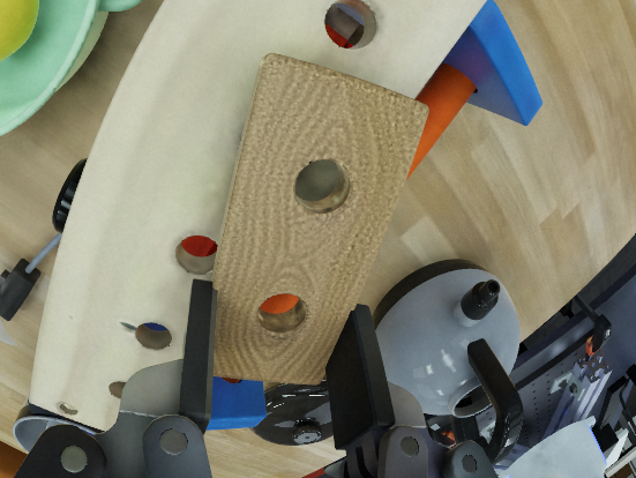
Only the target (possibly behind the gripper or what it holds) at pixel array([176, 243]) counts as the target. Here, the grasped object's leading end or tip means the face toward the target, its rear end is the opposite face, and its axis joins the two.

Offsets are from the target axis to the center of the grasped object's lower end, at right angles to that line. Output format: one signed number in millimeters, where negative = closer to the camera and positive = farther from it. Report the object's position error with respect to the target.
-7
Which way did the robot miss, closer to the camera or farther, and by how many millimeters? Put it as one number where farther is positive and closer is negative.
-7 mm
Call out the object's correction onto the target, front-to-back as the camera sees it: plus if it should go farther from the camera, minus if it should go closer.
+7 mm
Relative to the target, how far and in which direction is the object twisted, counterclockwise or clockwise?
It's twisted 17.8° counterclockwise.
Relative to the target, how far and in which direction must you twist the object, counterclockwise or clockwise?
Twist it 17.8° clockwise.
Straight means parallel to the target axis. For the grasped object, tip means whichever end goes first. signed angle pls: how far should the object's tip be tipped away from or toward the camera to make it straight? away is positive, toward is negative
-4.7°
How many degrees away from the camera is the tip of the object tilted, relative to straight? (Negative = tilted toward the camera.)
4.7°
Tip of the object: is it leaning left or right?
Left.
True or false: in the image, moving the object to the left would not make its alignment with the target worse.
True
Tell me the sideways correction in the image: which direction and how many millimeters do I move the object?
Left, 34 mm
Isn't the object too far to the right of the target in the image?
Yes
